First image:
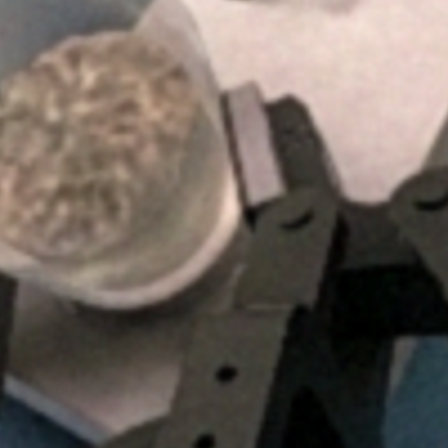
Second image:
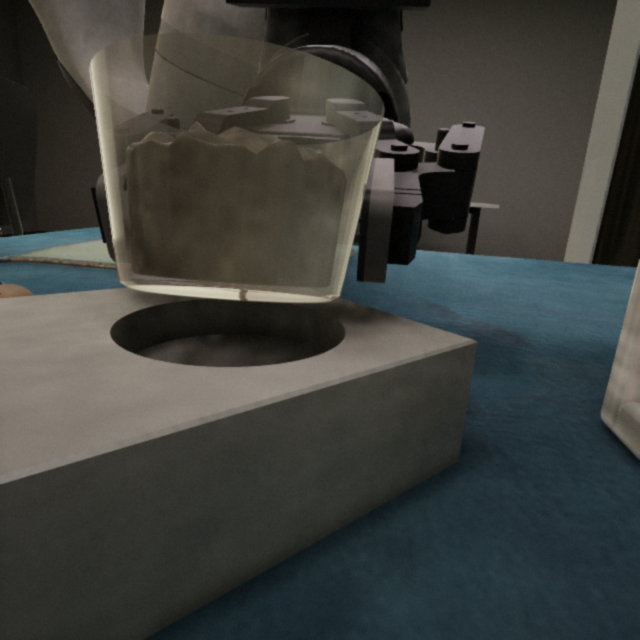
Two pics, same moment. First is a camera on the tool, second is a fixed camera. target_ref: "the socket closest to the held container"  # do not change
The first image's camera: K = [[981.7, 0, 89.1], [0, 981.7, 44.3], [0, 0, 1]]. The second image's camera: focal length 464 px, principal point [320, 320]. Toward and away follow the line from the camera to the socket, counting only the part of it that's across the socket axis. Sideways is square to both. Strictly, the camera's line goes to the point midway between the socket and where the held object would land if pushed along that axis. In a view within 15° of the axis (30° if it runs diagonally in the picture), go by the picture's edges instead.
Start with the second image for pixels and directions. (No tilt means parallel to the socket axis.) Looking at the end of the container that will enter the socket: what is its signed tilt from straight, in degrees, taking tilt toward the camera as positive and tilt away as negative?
10°

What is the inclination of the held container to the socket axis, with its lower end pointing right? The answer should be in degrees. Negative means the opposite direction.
-3

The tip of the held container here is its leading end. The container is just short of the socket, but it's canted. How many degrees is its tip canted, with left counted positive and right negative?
+3°
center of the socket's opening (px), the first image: [150, 214]
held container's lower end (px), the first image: [135, 195]
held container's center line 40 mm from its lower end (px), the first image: [44, 102]
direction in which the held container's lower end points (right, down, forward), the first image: [0.43, 0.52, 0.74]
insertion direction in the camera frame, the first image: [0.46, 0.64, 0.62]
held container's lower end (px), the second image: [233, 293]
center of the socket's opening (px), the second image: [233, 324]
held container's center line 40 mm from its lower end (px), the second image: [244, 106]
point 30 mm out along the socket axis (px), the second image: [234, 187]
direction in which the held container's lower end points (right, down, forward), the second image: [-0.08, 0.99, 0.10]
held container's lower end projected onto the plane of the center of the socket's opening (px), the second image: [233, 324]
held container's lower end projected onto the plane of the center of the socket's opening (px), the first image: [150, 214]
